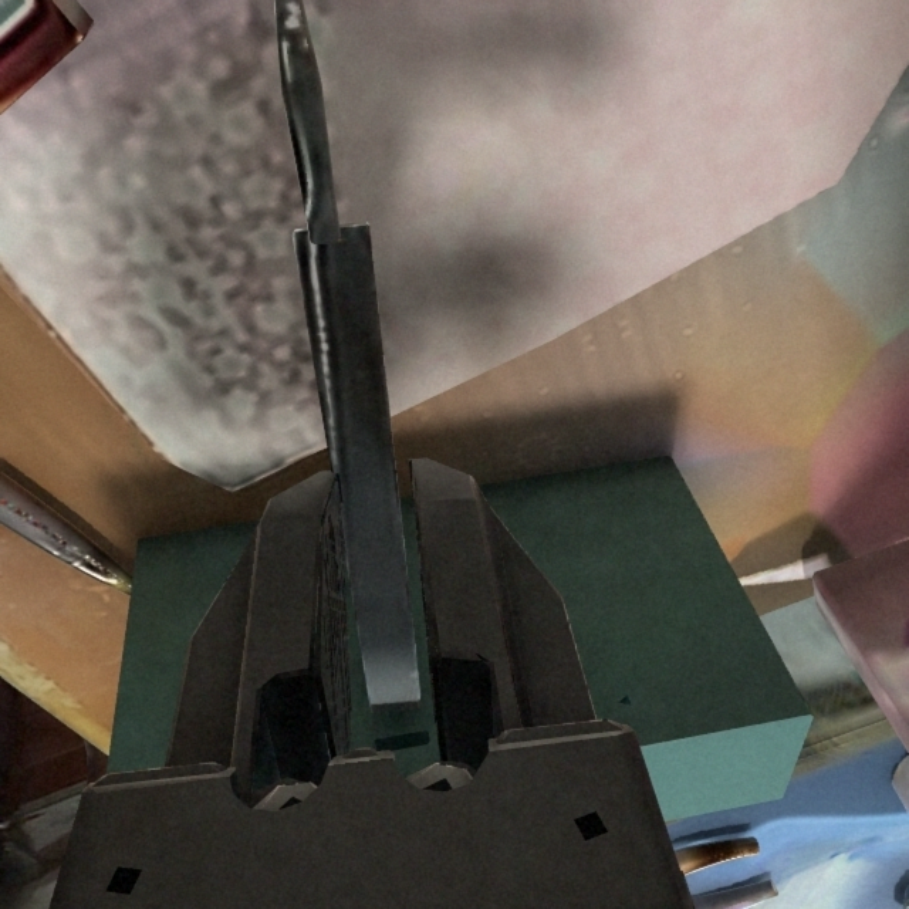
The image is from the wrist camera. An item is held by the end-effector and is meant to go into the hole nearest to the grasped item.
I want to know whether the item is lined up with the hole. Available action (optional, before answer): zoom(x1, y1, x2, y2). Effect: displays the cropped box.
zoom(260, 590, 480, 810)
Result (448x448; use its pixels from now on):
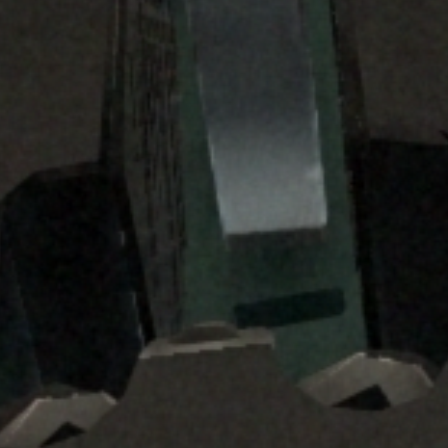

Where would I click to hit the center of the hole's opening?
[287, 310]

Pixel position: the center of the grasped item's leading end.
[278, 242]

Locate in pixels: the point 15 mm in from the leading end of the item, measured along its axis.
[263, 136]

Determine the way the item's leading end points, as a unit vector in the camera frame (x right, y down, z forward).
[0.05, 0.80, 0.60]

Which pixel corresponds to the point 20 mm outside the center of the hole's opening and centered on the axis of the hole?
[265, 181]

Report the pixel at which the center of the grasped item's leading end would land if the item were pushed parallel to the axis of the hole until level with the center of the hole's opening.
[279, 249]

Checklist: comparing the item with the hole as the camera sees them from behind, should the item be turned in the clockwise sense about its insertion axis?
No

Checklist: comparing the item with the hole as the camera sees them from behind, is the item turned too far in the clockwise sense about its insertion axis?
Yes

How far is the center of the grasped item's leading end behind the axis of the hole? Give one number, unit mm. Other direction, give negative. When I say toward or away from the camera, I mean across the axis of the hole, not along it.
7

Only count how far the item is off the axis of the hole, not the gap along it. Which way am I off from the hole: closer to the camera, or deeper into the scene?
Deeper into the scene.

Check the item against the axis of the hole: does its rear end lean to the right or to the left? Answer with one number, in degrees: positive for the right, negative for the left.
1

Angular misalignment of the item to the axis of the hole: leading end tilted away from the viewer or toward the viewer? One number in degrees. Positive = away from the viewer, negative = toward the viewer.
-4

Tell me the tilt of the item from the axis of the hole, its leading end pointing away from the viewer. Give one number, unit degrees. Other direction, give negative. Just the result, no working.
-4
